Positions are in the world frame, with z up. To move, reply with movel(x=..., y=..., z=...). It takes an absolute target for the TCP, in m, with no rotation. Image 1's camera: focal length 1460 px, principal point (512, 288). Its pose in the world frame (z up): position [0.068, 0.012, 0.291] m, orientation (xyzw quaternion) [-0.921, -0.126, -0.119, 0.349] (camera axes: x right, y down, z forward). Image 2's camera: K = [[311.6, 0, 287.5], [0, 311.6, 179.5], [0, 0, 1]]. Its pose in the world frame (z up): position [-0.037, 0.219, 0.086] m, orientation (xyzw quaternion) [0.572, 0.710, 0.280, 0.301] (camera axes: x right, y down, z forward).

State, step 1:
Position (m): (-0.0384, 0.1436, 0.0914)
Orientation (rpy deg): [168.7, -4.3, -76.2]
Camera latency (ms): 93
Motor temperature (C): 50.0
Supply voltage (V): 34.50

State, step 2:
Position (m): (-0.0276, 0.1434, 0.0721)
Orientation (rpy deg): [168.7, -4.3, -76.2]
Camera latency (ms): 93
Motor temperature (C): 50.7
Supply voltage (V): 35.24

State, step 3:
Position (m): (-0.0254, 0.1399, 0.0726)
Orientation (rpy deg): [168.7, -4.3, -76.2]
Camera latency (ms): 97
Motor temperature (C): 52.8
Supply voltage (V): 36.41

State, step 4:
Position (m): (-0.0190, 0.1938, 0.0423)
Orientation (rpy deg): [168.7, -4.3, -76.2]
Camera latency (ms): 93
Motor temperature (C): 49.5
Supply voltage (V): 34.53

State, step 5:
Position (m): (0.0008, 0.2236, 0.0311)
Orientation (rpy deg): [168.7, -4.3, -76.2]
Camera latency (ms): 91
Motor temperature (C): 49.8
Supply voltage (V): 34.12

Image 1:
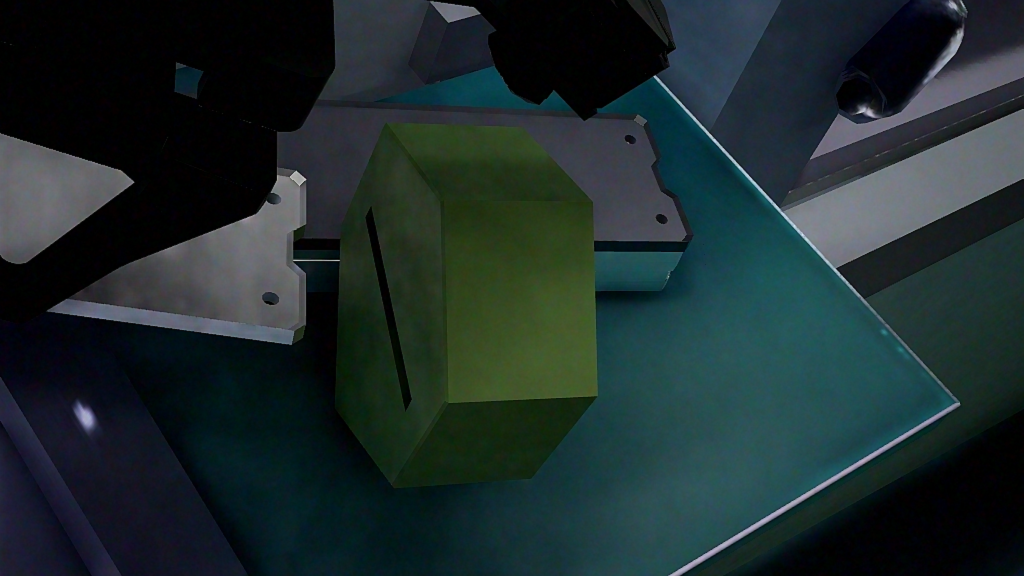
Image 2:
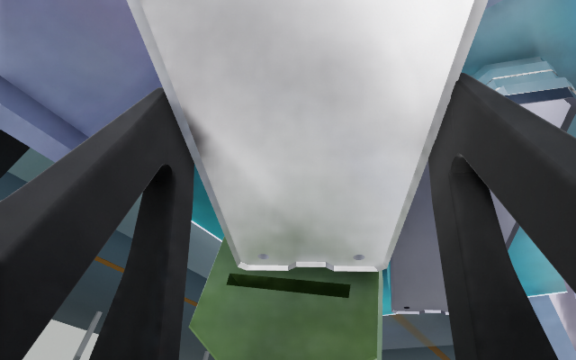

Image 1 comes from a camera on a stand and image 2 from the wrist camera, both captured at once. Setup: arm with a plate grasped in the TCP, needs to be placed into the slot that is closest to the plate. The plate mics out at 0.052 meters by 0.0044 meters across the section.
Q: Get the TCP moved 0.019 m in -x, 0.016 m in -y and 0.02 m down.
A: movel(x=-0.0182, y=0.2076, z=0.0111)
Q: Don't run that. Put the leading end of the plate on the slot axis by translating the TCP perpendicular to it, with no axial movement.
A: movel(x=0.0068, y=0.2104, z=0.0306)
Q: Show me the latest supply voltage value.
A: 34.12 V
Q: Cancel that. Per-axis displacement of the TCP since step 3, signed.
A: (0.0262, 0.0837, -0.0415)
